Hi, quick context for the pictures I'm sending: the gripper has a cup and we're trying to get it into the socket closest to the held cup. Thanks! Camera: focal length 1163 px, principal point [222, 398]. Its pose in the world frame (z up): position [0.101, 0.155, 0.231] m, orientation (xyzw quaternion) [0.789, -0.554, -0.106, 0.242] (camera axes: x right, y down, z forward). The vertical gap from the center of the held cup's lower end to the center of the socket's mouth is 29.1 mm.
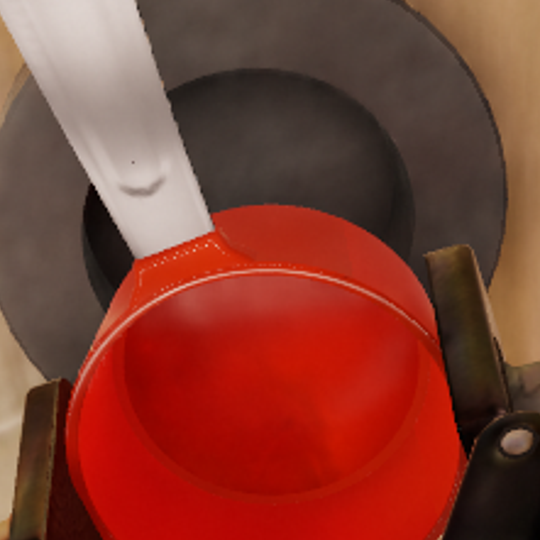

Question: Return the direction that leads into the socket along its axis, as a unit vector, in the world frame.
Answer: [0.00, 0.00, -1.00]
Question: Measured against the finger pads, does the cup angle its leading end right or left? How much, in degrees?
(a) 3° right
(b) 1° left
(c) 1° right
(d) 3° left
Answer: d
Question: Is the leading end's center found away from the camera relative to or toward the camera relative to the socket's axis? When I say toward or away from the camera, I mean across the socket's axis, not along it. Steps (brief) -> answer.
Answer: Leading end at [270, 365], socket at [250, 236]
Gap along the axis ≈ 29.1 mm
Pushed straight in, it lands at [250, 295]
Its miss has a component of 55.9 px away from the camera
Scale that way ≈ 4.68 px/mm
Offset = 55.9 / 4.68 = 11.9 mm
Answer: away
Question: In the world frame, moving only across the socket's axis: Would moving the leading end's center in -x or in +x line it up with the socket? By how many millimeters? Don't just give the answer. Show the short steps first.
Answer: Move right ≈ 3.3 mm, along [0.61, -0.79, 0.00]
Move away from the camera ≈ -11.9 mm, along [-0.79, -0.61, 0.00]
x: 3.3 × 0.61 + -11.9 × -0.79 = 11.4 mm
Answer: +x, 11.4 mm
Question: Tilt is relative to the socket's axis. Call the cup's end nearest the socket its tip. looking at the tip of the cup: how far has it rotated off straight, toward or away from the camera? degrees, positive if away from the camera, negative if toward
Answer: +5°
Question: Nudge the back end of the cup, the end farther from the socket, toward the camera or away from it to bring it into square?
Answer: Away from it
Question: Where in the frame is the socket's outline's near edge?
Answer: [202, 76]
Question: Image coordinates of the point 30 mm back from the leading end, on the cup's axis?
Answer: [267, 449]
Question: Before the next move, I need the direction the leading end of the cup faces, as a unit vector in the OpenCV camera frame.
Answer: [0.05, -0.45, 0.89]
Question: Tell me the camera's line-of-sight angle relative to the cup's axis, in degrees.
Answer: 25°
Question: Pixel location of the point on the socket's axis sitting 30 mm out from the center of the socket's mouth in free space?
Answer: [271, 303]
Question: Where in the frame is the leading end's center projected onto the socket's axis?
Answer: [270, 301]
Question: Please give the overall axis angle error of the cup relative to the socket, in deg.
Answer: 9°
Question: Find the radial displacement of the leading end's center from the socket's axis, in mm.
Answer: 12.4 mm
